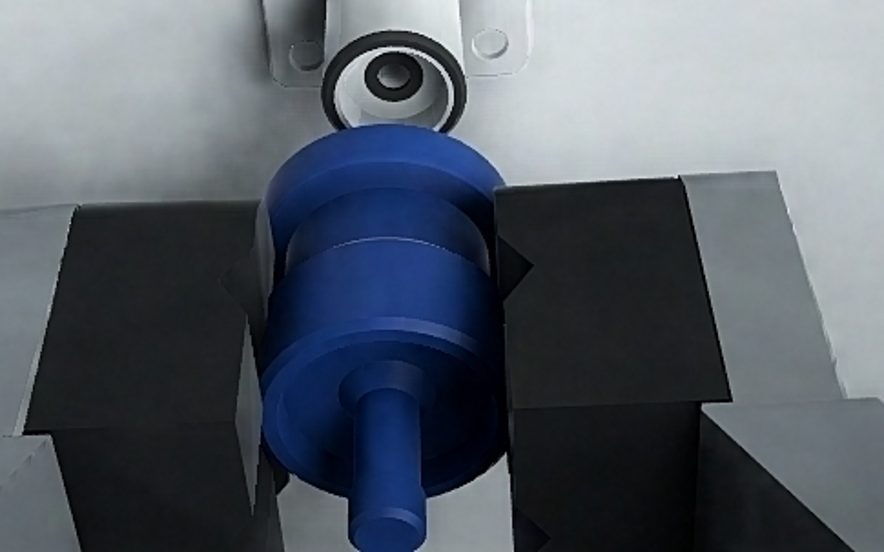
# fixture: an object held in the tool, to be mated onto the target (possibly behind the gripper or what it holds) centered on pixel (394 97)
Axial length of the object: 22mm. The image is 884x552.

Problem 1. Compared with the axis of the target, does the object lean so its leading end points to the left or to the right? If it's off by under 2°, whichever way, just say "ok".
ok
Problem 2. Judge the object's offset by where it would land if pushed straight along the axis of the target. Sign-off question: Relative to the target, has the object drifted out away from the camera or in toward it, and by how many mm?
Out away from the camera, 6 mm
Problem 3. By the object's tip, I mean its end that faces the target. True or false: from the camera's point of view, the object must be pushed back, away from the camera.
False
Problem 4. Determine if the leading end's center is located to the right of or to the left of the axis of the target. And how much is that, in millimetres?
0 mm
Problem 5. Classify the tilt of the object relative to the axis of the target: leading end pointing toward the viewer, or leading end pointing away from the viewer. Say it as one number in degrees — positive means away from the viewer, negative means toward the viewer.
-5
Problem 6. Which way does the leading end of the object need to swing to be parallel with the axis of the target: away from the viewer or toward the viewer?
away
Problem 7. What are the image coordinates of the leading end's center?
[387, 217]
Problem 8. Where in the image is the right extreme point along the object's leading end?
[514, 216]
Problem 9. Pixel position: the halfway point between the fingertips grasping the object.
[387, 261]
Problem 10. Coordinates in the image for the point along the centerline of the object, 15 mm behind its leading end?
[387, 419]
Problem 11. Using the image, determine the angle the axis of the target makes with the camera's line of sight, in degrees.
33
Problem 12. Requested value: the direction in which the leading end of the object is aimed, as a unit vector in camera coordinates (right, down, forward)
[0.00, -0.55, 0.84]
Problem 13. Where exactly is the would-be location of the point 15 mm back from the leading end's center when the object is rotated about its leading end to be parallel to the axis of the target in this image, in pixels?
[389, 401]
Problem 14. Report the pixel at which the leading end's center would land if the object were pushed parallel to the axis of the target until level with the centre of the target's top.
[387, 184]
